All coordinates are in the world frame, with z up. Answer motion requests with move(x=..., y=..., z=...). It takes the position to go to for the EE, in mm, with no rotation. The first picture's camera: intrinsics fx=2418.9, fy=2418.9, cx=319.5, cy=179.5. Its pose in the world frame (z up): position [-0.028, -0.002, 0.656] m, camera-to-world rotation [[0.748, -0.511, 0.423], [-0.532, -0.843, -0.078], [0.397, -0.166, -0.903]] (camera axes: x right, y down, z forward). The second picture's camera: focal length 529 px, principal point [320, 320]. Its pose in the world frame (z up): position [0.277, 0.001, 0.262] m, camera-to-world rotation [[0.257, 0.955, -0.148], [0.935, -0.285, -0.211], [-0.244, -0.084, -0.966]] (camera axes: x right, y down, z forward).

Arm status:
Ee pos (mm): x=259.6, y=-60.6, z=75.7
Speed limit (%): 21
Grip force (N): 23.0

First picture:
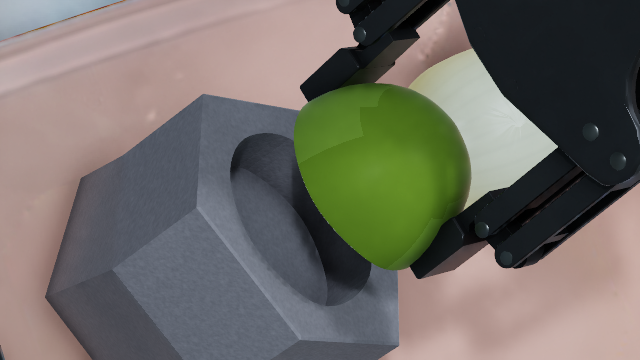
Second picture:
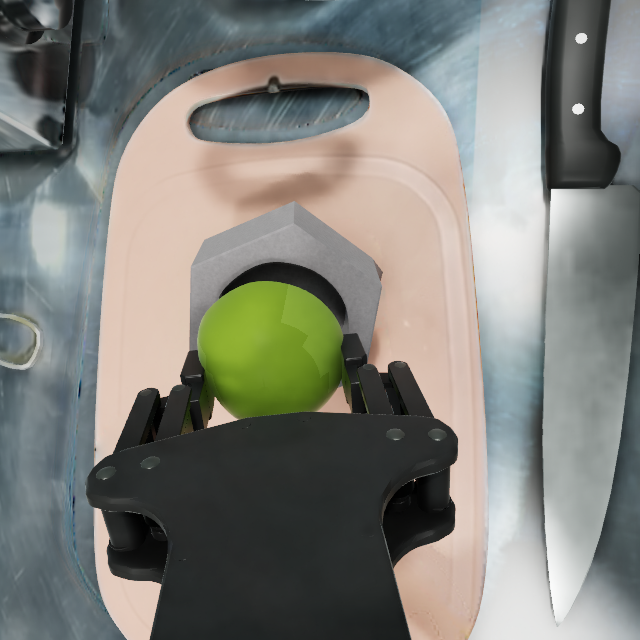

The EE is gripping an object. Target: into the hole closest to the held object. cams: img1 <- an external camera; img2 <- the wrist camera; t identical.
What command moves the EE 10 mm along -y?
move(x=259.6, y=-70.6, z=75.7)
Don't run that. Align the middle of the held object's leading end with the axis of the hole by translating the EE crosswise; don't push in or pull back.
move(x=262.3, y=-58.7, z=73.6)
